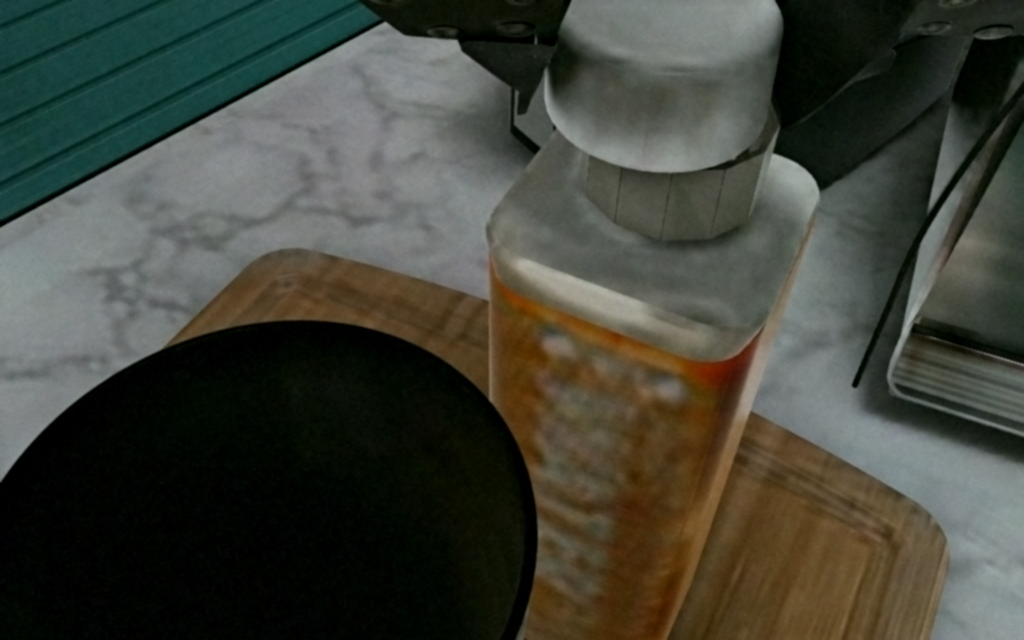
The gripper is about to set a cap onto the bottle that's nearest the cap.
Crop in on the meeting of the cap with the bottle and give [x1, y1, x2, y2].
[390, 0, 860, 470]
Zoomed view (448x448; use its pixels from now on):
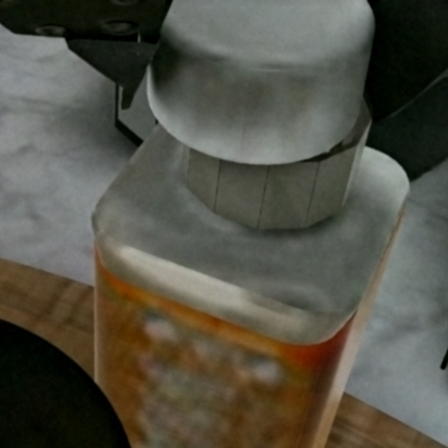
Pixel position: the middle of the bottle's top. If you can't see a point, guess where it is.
[278, 105]
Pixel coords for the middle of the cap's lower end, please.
[252, 100]
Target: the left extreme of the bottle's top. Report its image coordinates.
[188, 93]
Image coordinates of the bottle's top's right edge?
[371, 118]
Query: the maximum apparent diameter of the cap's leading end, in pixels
211 px
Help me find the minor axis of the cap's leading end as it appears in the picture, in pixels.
125 px
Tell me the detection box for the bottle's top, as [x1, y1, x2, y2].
[188, 55, 370, 163]
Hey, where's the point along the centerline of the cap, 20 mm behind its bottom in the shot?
[265, 10]
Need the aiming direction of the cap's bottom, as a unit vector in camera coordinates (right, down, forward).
[-0.02, 0.67, 0.74]
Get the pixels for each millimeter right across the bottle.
5.0
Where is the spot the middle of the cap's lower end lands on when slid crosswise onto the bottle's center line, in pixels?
[280, 98]
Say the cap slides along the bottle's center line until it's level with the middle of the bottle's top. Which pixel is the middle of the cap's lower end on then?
[250, 107]
